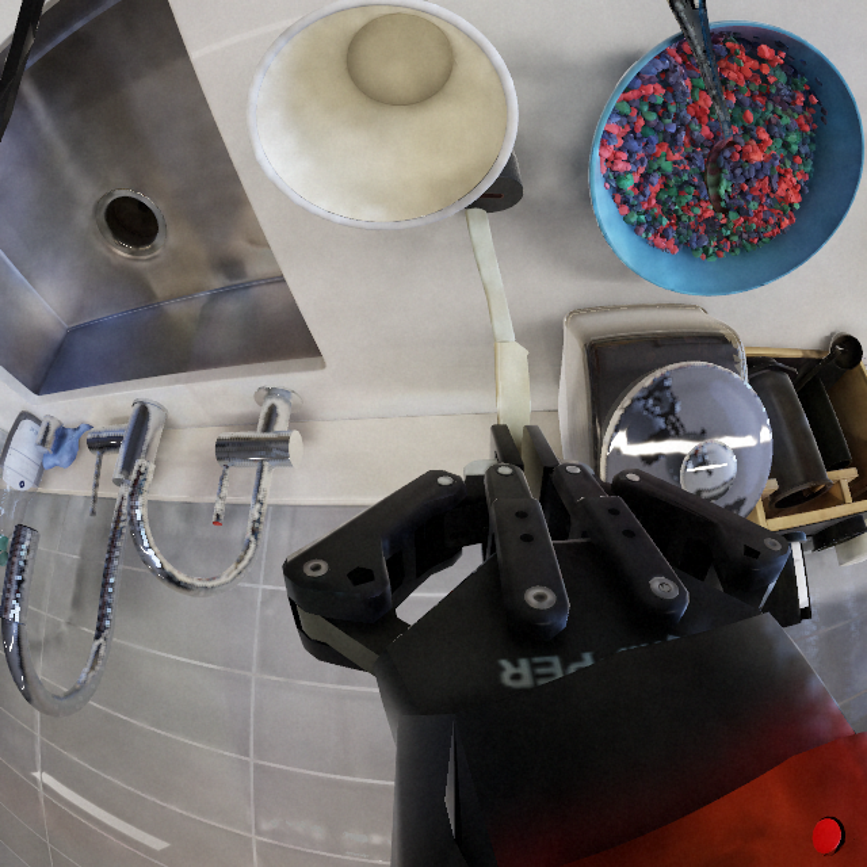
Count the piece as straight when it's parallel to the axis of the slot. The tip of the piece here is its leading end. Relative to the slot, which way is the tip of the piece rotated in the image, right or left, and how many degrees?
Left, 2 degrees
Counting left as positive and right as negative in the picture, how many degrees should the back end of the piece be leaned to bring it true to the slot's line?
2°
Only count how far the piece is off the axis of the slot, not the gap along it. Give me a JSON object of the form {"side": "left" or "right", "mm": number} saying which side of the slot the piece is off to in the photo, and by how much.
{"side": "left", "mm": 9.4}
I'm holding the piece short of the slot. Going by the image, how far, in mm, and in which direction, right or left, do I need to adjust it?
9.4 mm, right
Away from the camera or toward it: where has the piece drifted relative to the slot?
Away from it
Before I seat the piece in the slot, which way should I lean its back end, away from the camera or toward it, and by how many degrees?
Away from the camera, by 12 degrees.
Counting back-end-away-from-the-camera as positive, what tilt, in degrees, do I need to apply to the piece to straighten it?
12 degrees
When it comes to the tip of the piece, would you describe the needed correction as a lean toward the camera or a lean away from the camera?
Toward
